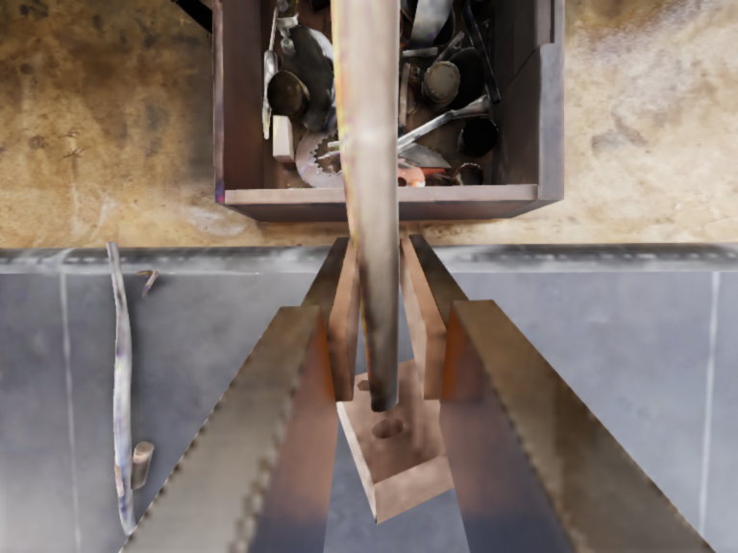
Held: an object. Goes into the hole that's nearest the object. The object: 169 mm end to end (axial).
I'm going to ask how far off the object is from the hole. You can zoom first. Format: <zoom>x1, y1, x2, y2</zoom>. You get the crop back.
<zoom>260, 290, 440, 470</zoom>
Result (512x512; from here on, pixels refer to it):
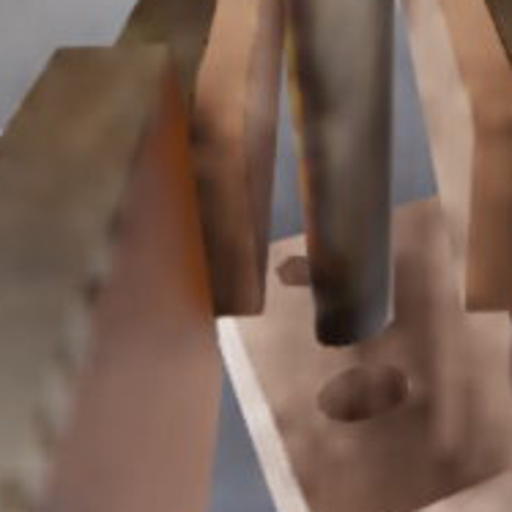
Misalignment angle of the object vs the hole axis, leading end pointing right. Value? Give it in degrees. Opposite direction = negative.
-0.3
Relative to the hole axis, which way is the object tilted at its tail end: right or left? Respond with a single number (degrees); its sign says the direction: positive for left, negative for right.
-0.3
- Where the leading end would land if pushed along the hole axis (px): (356, 391)
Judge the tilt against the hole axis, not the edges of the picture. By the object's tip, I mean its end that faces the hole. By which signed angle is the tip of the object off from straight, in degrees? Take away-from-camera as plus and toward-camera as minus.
+3.9°
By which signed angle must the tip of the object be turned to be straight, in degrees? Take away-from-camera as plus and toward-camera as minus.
-3.9°
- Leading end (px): (354, 332)
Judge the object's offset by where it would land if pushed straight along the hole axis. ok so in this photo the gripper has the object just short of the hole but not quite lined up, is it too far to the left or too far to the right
too far to the left
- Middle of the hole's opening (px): (363, 391)
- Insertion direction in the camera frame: [0.05, 0.94, 0.32]
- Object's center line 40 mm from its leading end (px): (345, 74)
